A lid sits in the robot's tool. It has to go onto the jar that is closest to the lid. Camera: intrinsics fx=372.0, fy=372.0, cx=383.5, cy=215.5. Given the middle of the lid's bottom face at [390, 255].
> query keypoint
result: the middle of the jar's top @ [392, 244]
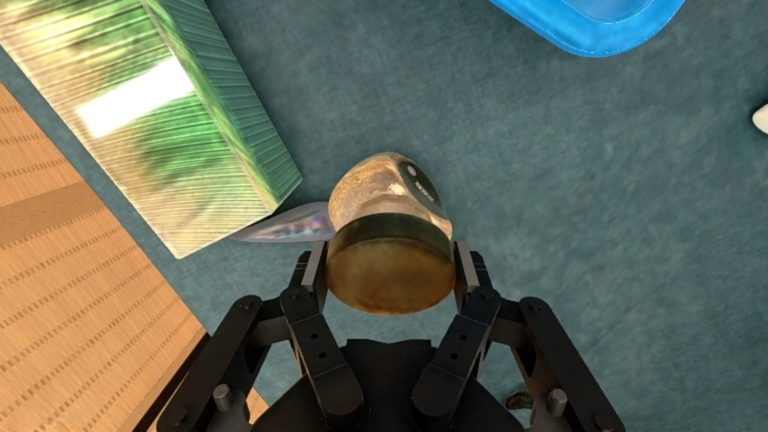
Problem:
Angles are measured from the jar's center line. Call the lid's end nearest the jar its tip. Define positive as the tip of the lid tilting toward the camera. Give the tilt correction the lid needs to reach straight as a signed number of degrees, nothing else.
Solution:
-26

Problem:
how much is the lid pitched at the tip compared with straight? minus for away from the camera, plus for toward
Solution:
+26°

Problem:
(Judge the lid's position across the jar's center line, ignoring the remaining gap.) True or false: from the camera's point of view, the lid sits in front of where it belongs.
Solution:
True

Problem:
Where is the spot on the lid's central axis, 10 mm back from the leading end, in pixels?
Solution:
[390, 270]

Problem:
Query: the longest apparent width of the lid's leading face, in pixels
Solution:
124

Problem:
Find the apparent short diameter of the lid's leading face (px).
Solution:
78

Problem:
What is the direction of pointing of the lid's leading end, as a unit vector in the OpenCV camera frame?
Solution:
[0.02, -0.71, 0.71]

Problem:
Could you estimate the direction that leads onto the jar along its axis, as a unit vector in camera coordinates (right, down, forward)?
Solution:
[0.01, -0.33, 0.94]

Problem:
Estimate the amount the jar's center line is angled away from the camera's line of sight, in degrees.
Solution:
24

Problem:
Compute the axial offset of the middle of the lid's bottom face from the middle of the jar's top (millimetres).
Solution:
36.4

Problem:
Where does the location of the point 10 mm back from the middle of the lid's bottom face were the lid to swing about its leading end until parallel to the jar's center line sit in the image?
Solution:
[390, 263]

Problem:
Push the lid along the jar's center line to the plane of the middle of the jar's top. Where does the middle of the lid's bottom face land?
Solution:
[390, 229]

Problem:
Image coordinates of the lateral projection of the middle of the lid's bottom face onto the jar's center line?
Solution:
[392, 271]
